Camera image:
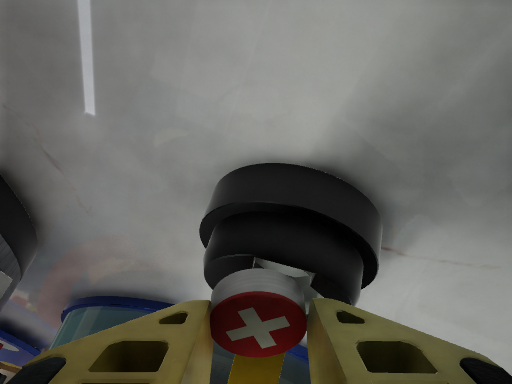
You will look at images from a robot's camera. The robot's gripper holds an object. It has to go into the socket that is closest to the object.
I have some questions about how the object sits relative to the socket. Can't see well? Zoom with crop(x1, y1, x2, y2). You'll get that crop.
crop(110, 154, 340, 384)
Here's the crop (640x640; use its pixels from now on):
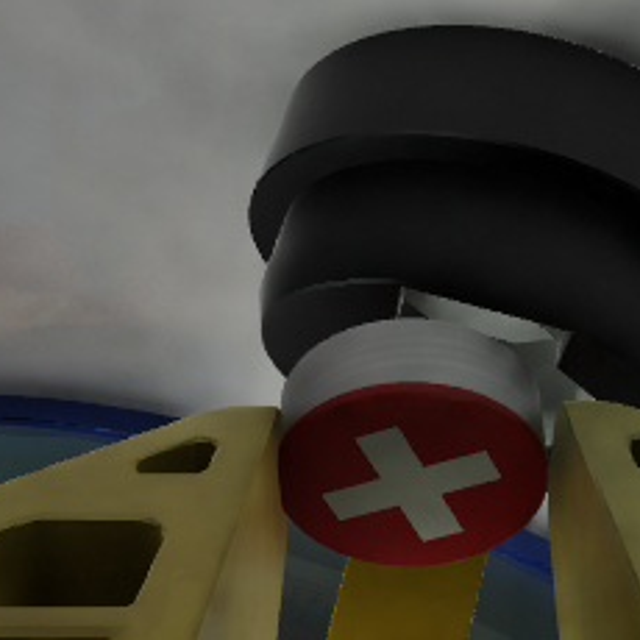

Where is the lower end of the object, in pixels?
(410, 407)

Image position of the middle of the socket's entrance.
(462, 383)

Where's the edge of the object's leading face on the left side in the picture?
(281, 394)

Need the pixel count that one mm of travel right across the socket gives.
10.4

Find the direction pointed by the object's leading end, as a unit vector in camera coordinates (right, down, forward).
[0.00, -0.57, 0.82]

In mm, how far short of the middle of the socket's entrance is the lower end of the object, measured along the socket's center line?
8 mm

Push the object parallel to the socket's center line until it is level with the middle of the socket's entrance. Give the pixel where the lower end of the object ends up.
(433, 321)

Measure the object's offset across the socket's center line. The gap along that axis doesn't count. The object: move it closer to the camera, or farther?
Farther

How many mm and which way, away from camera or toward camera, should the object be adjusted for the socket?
12 mm away from the camera.

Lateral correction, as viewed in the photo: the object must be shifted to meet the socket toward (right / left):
Right

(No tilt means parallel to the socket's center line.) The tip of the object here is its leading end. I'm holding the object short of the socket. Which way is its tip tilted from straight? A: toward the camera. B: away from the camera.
B

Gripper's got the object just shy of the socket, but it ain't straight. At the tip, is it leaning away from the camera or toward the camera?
Away
